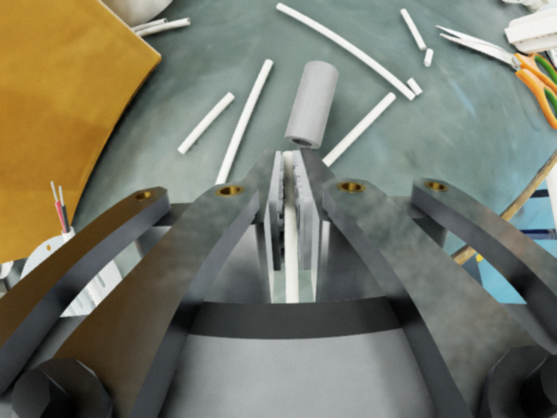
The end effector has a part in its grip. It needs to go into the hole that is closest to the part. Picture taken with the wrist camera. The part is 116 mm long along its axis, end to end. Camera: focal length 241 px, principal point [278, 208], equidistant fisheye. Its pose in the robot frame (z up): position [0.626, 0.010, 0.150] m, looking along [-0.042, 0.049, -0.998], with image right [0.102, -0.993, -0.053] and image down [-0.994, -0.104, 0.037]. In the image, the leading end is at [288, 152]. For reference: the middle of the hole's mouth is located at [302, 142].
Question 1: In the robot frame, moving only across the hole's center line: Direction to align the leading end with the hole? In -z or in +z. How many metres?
-z, 0.002 m
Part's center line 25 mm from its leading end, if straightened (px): [273, 205]
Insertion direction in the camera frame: [0.27, -0.96, -0.05]

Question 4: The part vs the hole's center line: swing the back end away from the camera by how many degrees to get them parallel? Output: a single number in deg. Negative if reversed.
+10

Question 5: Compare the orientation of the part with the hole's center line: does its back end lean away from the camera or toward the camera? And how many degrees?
Toward, 10 degrees
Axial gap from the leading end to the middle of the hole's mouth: 0.007 m

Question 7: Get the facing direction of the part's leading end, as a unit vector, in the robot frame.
[0.98, 0.13, -0.15]

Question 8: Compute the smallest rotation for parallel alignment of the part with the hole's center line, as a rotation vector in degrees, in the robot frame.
[-1, -8, -17]

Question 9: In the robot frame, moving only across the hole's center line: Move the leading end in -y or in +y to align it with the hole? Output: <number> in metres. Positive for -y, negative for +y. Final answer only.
+0.005
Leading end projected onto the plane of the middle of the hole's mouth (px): [292, 138]

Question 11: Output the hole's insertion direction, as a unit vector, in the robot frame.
[0.99, -0.17, 0.00]

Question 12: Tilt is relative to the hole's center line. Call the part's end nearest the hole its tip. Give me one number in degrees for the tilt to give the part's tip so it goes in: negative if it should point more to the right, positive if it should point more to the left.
-17°

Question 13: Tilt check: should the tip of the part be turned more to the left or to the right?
right
